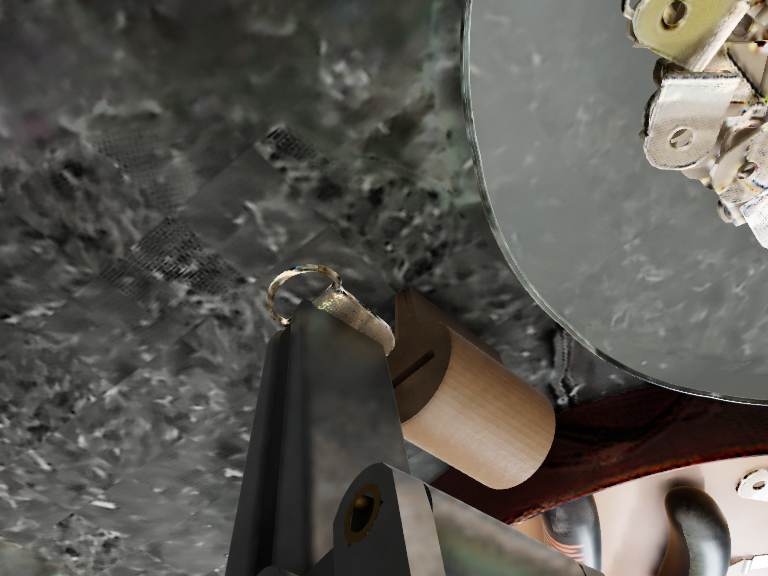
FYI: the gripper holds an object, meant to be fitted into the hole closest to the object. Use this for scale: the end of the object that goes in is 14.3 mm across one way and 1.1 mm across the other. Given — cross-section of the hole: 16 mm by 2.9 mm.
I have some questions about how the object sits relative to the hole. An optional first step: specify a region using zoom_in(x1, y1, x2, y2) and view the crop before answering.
zoom_in(170, 190, 470, 490)
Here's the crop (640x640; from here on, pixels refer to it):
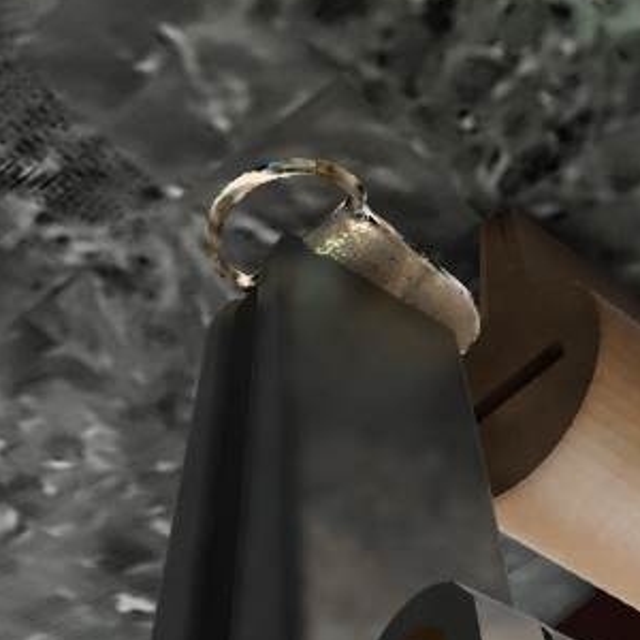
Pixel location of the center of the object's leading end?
[453, 358]
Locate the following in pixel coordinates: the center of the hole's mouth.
[510, 387]
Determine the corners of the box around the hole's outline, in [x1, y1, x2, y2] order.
[458, 335, 565, 438]
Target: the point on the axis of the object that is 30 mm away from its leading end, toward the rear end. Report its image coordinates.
[230, 185]
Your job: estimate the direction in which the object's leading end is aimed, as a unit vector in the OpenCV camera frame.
[0.70, 0.59, 0.41]
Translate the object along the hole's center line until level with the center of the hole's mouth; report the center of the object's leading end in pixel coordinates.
[508, 392]
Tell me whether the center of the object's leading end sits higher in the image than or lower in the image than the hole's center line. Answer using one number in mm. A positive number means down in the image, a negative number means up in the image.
0.6
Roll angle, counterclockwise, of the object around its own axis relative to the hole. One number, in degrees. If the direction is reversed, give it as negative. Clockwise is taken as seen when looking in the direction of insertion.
-1
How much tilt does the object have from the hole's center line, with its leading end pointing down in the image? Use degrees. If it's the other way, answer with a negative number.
5
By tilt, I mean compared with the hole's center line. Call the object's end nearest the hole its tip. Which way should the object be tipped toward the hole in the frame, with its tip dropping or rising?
rising
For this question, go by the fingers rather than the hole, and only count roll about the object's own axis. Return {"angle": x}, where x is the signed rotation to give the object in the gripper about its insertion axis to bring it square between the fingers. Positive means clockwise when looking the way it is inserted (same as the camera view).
{"angle": -7}
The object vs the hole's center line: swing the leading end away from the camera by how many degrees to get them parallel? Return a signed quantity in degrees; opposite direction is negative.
1
